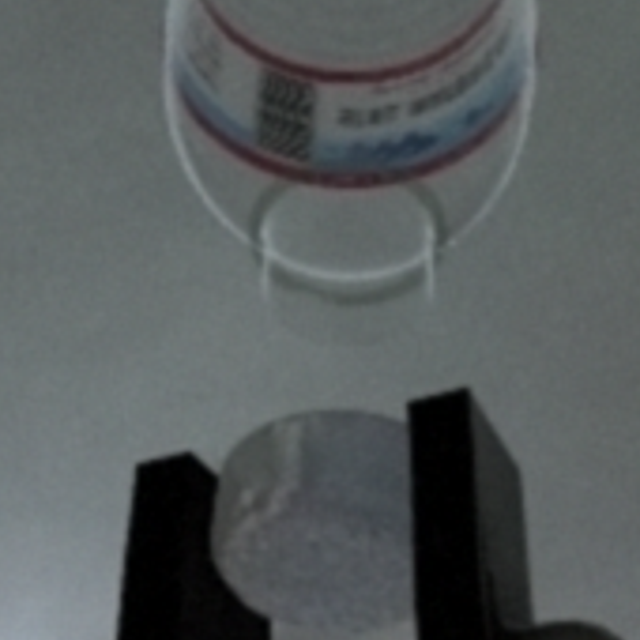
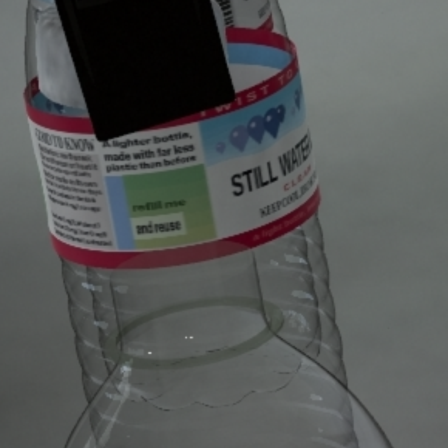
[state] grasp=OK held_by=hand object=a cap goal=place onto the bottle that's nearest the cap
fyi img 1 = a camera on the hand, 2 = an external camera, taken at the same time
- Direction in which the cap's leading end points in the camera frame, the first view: [0.09, -0.54, 0.84]
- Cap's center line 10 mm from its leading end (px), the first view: [336, 559]
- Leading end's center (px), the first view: [341, 490]
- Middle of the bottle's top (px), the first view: [347, 292]
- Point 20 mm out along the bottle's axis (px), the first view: [345, 413]
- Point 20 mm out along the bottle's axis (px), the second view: [159, 143]
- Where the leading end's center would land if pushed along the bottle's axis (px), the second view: [167, 267]

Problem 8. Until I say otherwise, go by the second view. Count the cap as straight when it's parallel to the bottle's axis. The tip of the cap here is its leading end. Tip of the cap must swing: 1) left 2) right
2

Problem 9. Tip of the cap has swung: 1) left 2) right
1

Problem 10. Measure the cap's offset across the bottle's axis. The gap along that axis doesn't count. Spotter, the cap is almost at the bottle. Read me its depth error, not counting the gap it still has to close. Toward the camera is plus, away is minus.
-1 mm

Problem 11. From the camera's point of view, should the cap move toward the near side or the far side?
Toward the near side.
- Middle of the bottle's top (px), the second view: [181, 267]
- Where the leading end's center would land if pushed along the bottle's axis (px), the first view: [345, 304]
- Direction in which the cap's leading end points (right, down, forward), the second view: [0.04, 0.95, 0.32]
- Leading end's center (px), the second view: [134, 83]
